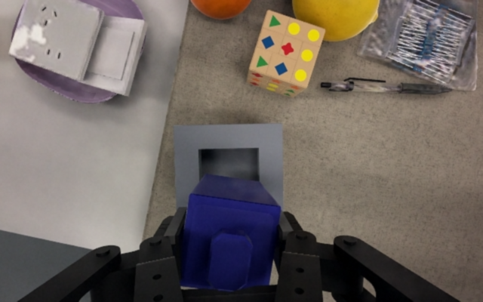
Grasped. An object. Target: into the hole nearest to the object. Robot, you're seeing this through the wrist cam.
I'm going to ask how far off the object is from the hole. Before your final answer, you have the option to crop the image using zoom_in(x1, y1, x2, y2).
zoom_in(100, 90, 300, 290)
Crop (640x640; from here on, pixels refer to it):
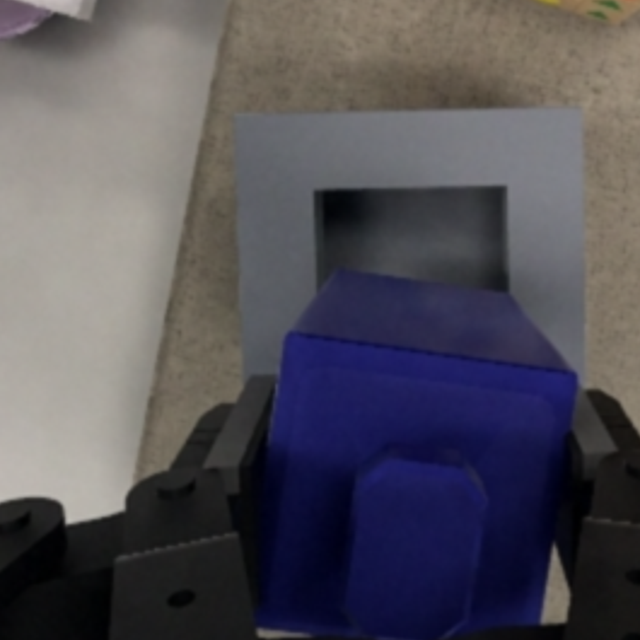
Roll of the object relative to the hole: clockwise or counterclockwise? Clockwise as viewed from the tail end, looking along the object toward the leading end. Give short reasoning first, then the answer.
Across its leading end, its midline runs from (320, 357) to (499, 382)
Matched to the hole, that would run from (319, 373) to (500, 366)
So it's rolled about 10° clockwise
Answer: clockwise
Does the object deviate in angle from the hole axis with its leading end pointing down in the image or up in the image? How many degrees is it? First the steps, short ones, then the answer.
Leading end at (410, 369)
50 mm back along its center line: (411, 437)
If it were straight, that would be at (402, 444)
The difference has a component of 6.6 px up in the image
At about 5.39 px/mm, that's 6.6 / 5.39 = 1.2 mm
Its tail end leans asin(1.2 / 50) = 1° that way, so its leading end points down in the image
Answer: down, 1 degree
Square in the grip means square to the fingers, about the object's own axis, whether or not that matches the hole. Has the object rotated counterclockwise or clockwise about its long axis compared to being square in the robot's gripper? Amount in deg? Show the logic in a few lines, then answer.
Across its leading end, its midline runs from (320, 357) to (499, 382)
Square in the fingers, that would run from (319, 373) to (500, 366)
So it's rolled about 10° clockwise
Answer: clockwise, 10 degrees
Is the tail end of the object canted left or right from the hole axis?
right
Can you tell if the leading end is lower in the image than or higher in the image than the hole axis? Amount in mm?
lower, 19.7 mm
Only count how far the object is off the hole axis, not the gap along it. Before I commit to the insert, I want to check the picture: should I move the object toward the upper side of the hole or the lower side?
Move it toward the upper side in the picture.
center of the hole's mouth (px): (412, 283)
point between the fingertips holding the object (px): (413, 430)
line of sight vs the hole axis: 10 degrees
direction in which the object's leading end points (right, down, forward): [-0.05, -0.03, 1.00]
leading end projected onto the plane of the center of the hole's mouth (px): (411, 359)
